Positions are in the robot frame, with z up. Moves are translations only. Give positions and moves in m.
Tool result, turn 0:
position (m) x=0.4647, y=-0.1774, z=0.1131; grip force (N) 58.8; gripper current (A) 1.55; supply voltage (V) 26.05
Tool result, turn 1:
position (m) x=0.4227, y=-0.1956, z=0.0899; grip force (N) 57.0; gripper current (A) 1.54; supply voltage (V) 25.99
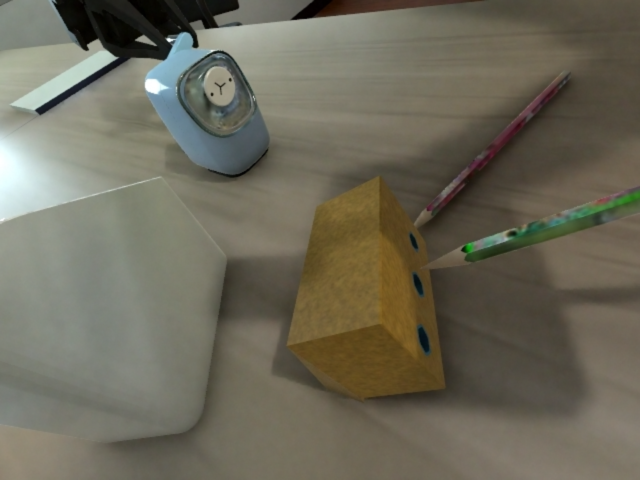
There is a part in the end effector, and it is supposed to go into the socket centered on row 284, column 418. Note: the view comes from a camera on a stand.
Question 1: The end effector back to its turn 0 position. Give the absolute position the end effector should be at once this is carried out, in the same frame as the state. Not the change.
x=0.4647, y=-0.1774, z=0.1131
